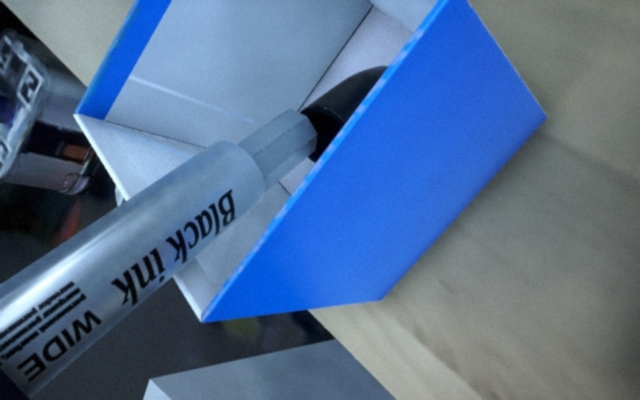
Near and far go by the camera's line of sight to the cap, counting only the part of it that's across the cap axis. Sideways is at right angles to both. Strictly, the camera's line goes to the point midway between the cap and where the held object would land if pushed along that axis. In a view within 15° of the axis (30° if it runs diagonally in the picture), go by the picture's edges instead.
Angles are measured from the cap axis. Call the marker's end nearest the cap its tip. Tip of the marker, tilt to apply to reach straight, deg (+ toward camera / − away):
-3°

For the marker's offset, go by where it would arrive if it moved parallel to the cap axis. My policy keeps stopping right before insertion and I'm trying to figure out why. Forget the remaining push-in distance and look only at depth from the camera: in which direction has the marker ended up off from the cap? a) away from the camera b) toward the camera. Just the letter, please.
a

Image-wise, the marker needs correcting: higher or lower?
Lower
